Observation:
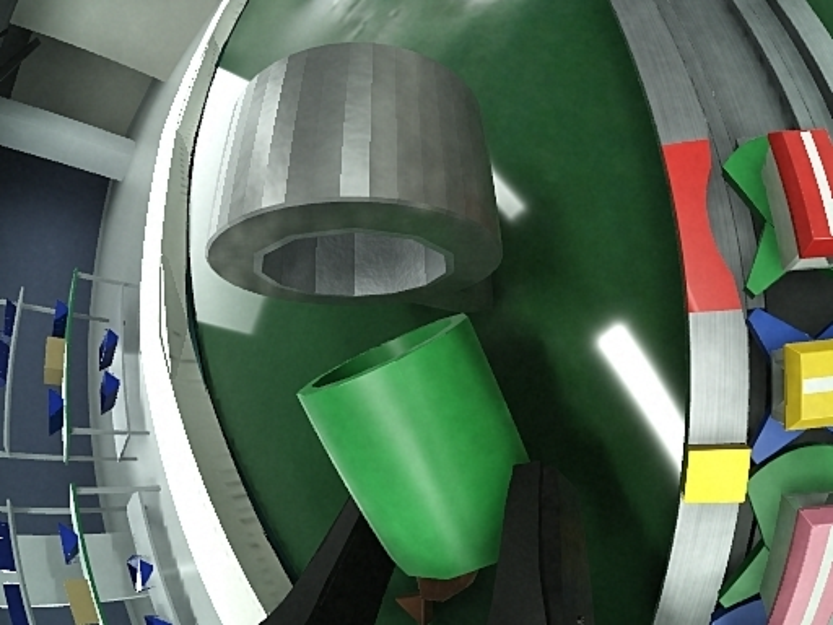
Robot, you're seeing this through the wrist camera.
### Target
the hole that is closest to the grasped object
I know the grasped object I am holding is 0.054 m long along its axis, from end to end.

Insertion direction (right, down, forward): [-0.04, -0.98, 0.22]
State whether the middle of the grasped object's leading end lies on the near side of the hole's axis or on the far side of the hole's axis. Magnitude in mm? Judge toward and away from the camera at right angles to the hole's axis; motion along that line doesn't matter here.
1.8 mm to the far side
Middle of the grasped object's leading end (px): (381, 352)
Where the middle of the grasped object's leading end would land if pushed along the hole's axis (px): (379, 273)
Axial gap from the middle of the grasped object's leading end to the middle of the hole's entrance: 20.8 mm
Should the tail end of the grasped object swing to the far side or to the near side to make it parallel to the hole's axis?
Near side
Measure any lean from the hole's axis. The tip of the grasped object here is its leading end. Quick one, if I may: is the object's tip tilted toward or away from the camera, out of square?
Toward
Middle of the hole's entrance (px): (353, 271)
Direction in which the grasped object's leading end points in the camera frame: [-0.42, -0.91, -0.05]
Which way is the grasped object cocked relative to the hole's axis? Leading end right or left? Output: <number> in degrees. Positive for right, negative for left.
-24
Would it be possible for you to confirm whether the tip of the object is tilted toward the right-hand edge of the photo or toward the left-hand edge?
It is tilted toward the left-hand edge.
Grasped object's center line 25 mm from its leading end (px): (423, 438)
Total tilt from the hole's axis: 27°
